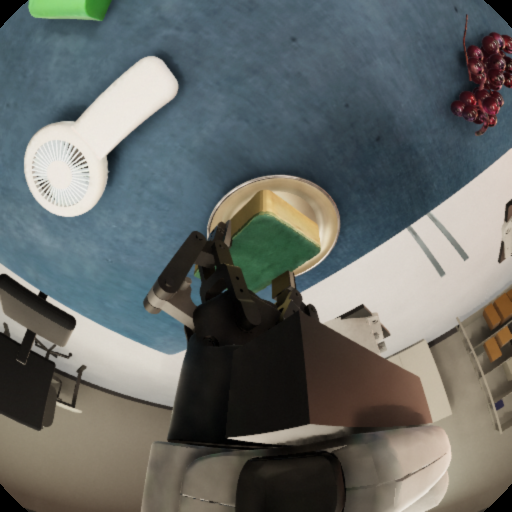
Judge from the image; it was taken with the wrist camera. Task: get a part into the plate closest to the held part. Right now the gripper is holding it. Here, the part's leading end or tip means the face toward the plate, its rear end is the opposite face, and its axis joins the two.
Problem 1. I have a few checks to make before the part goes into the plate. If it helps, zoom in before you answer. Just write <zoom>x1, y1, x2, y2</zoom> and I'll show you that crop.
<zoom>110, 70, 380, 340</zoom>
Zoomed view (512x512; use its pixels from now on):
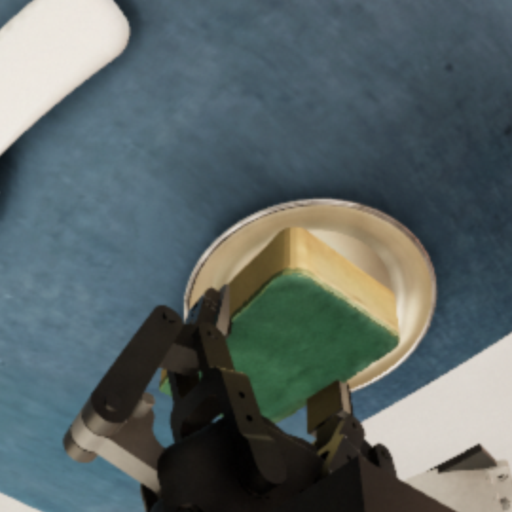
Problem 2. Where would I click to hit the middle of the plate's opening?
(313, 318)
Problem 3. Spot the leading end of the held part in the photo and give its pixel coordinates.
(274, 323)
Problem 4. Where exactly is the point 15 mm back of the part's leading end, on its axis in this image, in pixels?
(273, 346)
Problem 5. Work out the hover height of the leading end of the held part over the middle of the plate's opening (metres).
0.013 m
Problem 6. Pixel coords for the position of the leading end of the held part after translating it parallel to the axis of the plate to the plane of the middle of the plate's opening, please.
(272, 307)
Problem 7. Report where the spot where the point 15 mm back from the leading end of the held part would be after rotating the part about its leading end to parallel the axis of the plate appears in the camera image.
(276, 343)
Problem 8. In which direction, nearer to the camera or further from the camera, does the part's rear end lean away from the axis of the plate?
further
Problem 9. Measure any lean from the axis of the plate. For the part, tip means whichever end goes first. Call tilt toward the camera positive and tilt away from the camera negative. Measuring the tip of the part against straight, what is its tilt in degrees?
+7°
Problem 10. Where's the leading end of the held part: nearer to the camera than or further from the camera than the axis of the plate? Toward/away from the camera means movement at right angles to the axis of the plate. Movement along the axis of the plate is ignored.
nearer
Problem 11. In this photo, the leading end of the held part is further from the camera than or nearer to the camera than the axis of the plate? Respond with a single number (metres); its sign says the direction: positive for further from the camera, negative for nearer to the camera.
-0.012
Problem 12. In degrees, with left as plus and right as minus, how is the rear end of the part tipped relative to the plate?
+6°
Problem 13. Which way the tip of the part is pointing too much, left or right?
It points too much to the right.
